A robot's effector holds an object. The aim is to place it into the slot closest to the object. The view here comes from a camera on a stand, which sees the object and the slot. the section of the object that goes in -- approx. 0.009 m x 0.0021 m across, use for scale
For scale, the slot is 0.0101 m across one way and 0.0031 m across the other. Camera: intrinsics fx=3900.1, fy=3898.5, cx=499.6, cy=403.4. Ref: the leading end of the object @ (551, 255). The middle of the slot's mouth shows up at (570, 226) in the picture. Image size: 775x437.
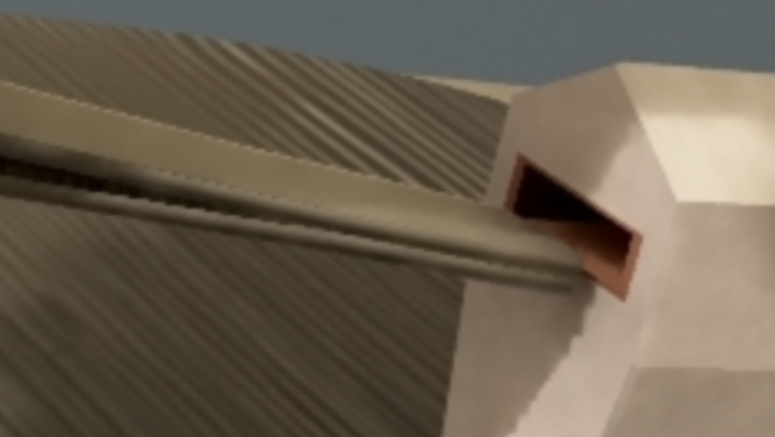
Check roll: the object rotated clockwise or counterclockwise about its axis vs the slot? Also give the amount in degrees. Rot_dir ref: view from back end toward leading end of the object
1 degree clockwise
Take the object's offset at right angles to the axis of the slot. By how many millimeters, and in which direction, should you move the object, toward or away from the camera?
0.6 mm toward the camera
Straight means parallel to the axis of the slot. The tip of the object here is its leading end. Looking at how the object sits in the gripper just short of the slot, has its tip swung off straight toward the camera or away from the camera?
Its tip has swung 8° away from the camera.
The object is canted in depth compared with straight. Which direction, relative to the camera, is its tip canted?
Away from the camera
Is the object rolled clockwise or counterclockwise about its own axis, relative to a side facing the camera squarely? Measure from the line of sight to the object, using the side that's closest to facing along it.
clockwise
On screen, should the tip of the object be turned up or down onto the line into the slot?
up
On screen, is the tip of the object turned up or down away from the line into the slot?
down
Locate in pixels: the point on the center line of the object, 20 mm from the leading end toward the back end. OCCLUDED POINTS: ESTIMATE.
(259, 192)
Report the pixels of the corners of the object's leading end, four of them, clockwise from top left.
(513, 209), (605, 269), (591, 303), (499, 242)
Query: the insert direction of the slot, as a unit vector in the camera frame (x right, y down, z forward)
[0.81, 0.01, 0.59]
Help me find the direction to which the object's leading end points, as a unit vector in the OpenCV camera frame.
[0.71, 0.12, 0.69]
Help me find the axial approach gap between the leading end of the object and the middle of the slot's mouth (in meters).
0.0006
